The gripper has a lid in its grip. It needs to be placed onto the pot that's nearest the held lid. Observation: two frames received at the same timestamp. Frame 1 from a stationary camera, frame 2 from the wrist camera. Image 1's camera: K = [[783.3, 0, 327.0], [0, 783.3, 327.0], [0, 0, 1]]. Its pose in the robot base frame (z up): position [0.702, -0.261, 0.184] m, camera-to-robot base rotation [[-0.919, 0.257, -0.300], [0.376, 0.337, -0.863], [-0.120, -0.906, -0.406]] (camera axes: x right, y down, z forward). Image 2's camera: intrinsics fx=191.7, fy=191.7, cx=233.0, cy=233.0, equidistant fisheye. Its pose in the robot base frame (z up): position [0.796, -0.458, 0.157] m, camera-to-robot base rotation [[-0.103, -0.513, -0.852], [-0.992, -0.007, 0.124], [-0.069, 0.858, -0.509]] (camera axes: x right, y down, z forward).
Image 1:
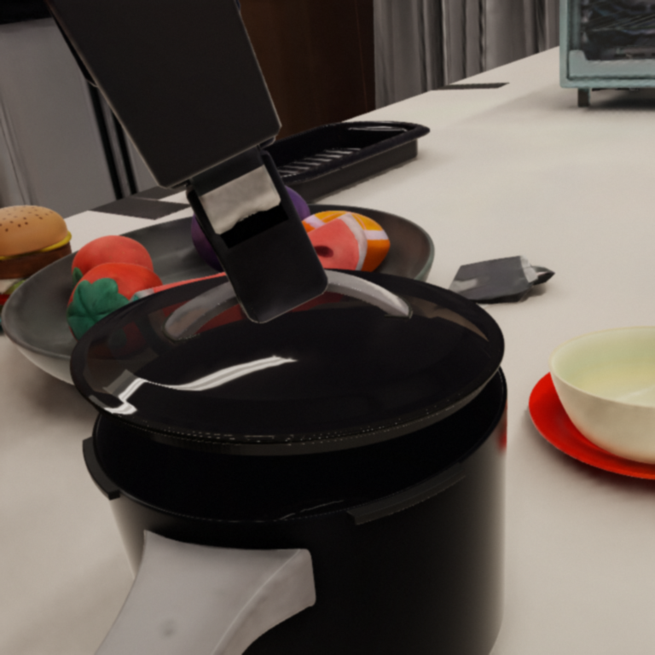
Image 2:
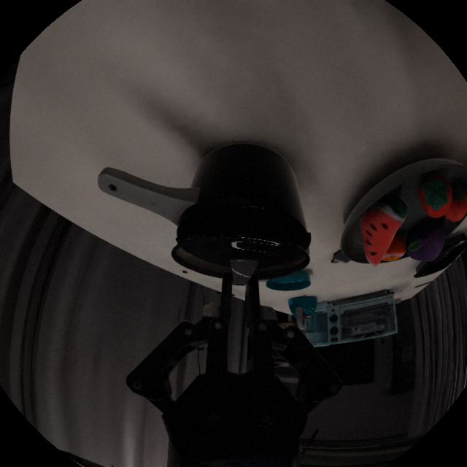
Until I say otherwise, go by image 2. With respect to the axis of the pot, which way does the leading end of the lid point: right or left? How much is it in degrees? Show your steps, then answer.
Leading end at [240, 259]
20 mm back along its center line: [239, 283]
If it were straight, that would be at [239, 282]
The difference has a component of 0.2 px right
At about 1.26 px/mm, that's 0.2 / 1.26 = 0.2 mm
Its back end leans asin(0.2 / 20) = 1° that way, so its leading end points left
Final answer: Left, 1 degree
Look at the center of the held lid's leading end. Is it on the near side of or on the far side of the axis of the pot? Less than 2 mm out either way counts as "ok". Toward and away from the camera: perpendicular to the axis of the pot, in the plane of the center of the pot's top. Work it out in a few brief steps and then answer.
Image 2: leading end at [240, 259], pot at [241, 246]
Image 1: leading end at [289, 349], pot at [297, 390]
Let g be the gap along the axis, d the offset away from image 2's camera, and s the offset to the right in image 2
s ≈ -0.5 mm
In image 2 it looks 11.2 mm out along the axis: 0.89 g + 0.45 d = 11.2
In image 1 it looks -0.3 mm across the axis (right is positive): 0.98 d - 0.19 s = -0.3
Solving: g = 12.8 mm, d = -0.4 mm
Final answer: ok
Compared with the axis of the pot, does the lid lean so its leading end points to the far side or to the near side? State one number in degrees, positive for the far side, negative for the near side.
-6
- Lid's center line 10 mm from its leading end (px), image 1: [288, 315]
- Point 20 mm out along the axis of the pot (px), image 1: [287, 324]
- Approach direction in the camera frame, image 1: [0.12, 0.91, 0.41]
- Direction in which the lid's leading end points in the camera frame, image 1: [0.03, 0.93, 0.38]
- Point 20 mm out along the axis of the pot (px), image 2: [240, 267]
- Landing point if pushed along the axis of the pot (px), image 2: [241, 245]
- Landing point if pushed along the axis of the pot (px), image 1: [296, 391]
